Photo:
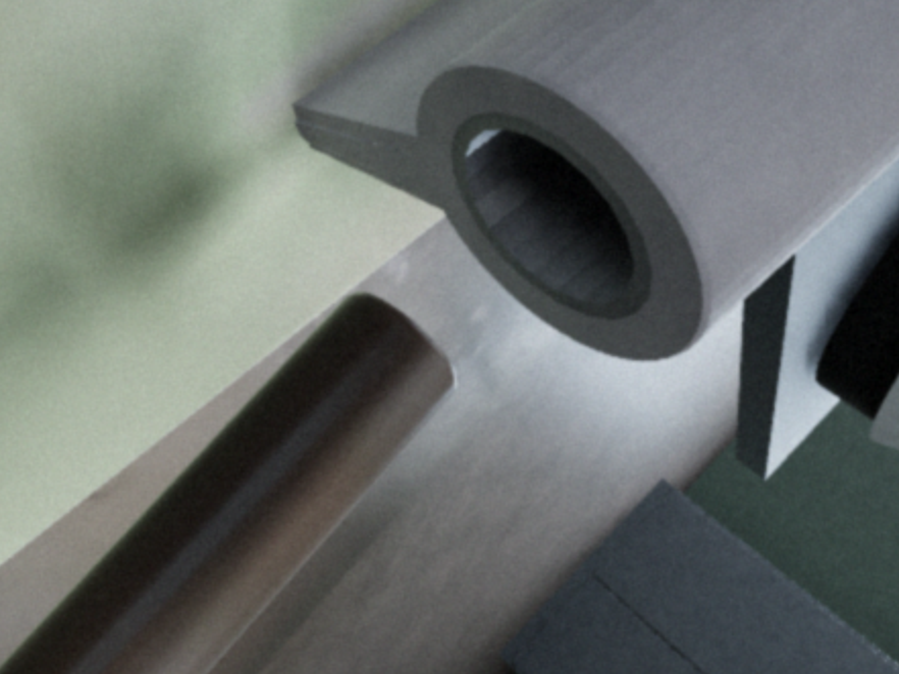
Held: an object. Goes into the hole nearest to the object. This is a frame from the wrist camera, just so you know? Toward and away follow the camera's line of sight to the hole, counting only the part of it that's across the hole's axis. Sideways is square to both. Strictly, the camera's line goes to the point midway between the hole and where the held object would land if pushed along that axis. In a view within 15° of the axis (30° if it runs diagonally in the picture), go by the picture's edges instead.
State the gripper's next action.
Swing the object's back end 8° toward the top of the picture and 5° nearer to the camera, pivoting on its leading end. Shift the object 6 mm nearer to the camera. Then push it straight in.
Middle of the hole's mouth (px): x=544, y=217
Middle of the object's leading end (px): x=406, y=336
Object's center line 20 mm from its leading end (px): x=248, y=509
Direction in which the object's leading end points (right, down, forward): [0.69, -0.69, 0.22]
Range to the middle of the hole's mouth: 9.4 cm
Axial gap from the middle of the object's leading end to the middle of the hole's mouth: 14 mm
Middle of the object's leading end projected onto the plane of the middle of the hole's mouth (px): x=519, y=243
